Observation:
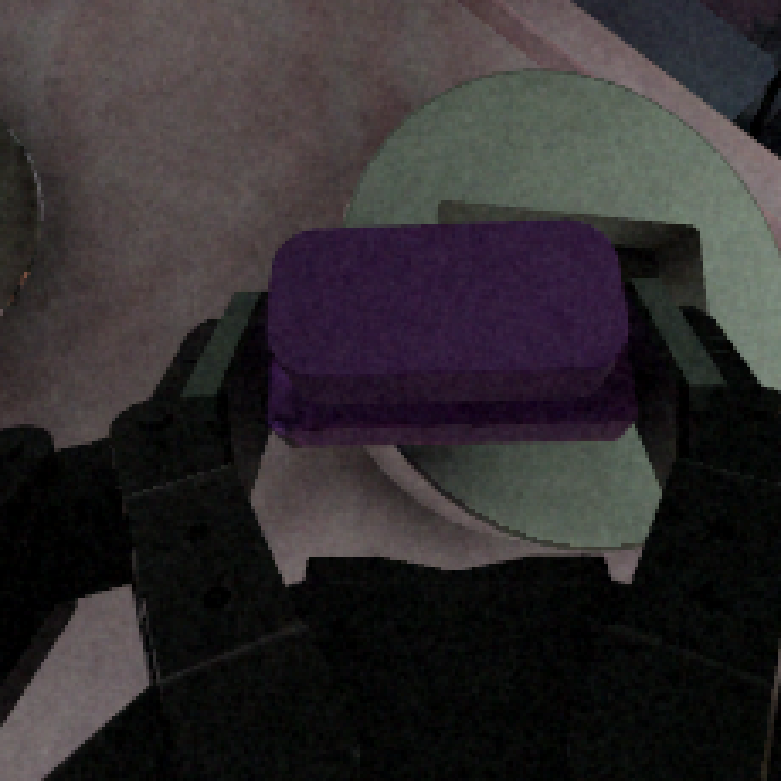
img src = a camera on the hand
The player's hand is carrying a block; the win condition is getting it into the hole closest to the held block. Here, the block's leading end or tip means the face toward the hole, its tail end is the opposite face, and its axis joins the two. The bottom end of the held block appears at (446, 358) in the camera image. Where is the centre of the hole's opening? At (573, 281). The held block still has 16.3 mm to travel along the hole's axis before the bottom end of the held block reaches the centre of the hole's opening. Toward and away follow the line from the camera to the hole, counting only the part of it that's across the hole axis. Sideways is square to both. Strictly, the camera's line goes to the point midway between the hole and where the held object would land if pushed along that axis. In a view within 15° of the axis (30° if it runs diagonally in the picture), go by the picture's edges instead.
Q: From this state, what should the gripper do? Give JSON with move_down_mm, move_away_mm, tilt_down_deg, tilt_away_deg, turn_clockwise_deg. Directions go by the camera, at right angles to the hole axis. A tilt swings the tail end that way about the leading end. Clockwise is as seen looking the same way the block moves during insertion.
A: {"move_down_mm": -0.7, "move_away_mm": 39.5, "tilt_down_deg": 13, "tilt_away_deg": 8, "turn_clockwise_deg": 3}
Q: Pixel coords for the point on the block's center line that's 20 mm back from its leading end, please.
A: (445, 328)
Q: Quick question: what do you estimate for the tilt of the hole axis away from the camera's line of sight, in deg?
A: 24.8
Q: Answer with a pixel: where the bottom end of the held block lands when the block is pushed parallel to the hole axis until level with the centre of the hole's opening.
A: (429, 368)
